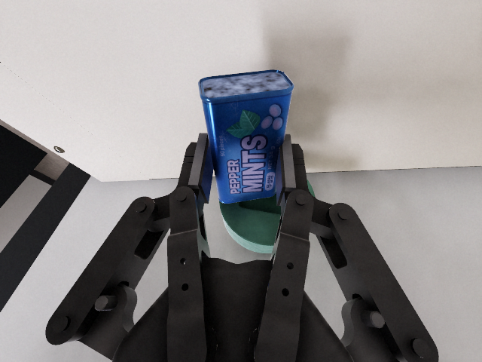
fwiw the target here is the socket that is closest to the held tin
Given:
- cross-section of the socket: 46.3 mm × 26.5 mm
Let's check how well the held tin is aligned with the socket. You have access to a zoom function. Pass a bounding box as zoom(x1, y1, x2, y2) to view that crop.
zoom(150, 30, 390, 270)
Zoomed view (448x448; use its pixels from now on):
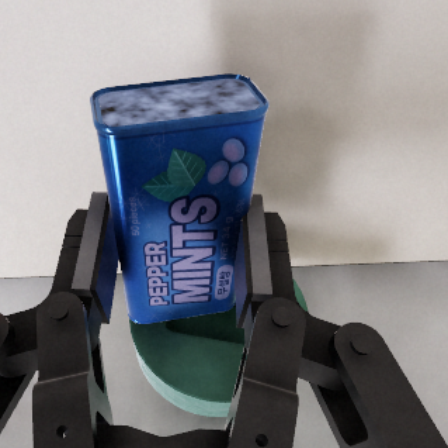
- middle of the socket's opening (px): [218, 310]
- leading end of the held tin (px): [179, 295]
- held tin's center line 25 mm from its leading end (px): [179, 250]
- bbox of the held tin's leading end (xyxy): [124, 269, 234, 324]
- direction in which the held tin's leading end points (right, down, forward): [0.01, 0.65, 0.76]
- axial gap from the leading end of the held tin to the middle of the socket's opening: 13.1 mm
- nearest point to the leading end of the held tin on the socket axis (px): [221, 295]
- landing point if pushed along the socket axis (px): [178, 310]
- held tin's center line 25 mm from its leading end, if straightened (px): [179, 259]

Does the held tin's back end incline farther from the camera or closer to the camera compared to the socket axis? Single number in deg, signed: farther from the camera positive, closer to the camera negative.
10

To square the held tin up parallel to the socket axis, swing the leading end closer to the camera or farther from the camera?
farther

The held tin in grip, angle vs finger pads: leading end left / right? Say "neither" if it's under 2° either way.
neither

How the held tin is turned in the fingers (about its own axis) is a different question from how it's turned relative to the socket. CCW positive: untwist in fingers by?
-14°

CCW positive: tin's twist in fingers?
+14°

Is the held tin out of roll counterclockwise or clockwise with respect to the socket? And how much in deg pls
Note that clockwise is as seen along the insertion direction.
22° counterclockwise

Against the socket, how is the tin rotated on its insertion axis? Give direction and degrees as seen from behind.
Anticlockwise 22°
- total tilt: 10°
